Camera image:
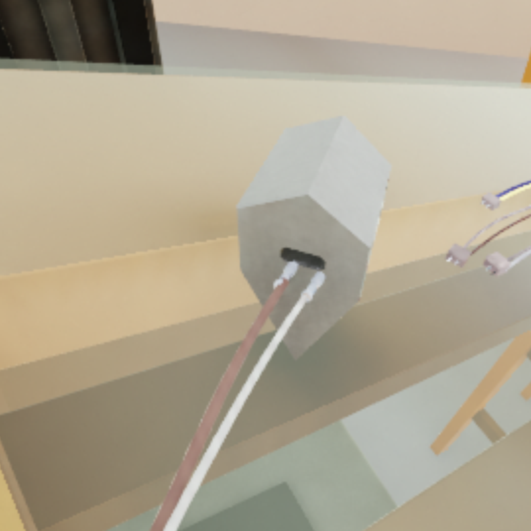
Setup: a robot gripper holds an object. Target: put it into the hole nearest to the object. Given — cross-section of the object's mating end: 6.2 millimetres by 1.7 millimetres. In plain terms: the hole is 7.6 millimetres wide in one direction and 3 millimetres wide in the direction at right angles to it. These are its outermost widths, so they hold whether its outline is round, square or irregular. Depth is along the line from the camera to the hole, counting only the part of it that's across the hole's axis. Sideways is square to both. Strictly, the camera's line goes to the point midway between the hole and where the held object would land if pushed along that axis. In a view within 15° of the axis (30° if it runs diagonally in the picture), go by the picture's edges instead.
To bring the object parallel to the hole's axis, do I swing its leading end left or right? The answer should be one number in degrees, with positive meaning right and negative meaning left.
-5
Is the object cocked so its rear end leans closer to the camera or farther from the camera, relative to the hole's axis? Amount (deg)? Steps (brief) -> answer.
If it were straight, the object would be seen about 40° from end-on
It's seen about 35° from end-on
Its rear end leans 40 - 35 = 5° closer to the camera, so its leading end points farther from the camera
Answer: Closer, 5 degrees
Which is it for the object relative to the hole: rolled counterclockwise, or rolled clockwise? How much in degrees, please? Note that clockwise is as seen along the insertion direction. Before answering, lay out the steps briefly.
Across its leading end, its midline runs from (289, 262) to (326, 275)
Matched to the hole, that would run from (289, 263) to (326, 275)
So it's rolled about 1° clockwise
Answer: Clockwise, 1 degree
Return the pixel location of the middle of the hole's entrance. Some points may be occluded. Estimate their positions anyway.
(303, 259)
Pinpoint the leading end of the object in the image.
(308, 269)
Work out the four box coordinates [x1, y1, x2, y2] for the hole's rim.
[280, 247, 325, 270]
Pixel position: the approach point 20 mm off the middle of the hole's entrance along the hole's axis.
(269, 342)
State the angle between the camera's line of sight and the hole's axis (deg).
40 degrees
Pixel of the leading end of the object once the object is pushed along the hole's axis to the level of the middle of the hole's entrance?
(311, 259)
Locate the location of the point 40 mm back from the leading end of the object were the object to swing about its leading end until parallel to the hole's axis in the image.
(225, 487)
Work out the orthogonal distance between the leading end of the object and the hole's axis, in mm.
1.6 mm
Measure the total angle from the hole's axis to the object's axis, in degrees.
8 degrees
